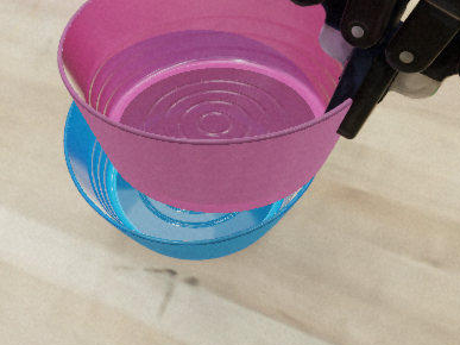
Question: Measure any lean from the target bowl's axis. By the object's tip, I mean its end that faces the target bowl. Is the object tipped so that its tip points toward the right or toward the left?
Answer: Its tip points toward the left.
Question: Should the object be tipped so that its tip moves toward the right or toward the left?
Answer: Its tip should move toward the right.
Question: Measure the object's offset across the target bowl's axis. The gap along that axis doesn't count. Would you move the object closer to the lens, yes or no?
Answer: No
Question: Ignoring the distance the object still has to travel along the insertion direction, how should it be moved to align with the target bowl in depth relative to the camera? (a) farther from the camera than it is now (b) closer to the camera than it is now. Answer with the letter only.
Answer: a
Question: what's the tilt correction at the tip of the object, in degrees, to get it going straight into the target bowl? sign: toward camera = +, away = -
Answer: -12°
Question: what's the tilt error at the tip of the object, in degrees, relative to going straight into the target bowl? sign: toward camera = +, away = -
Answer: +12°
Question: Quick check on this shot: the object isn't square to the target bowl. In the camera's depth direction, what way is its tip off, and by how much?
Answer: Toward the camera, 12°
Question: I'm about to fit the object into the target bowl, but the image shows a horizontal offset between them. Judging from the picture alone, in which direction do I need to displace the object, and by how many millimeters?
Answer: Left, 10.3 mm.
